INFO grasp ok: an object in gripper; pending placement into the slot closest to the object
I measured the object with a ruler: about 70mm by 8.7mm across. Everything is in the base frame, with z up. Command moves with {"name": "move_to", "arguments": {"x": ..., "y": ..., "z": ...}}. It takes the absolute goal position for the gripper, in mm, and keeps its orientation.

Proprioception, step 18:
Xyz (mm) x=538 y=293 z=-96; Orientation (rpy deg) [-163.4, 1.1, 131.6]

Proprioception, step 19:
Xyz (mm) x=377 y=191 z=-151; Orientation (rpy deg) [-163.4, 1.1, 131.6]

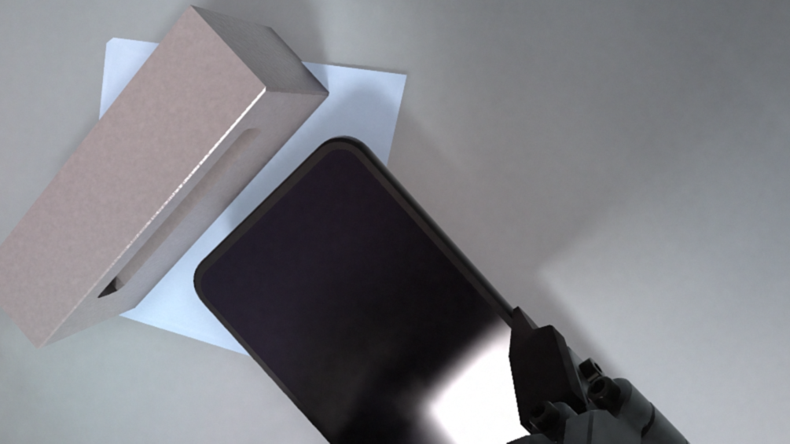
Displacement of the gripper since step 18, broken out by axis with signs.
x=-161 y=-102 z=-55

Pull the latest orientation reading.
[-163.4, 1.1, 131.6]
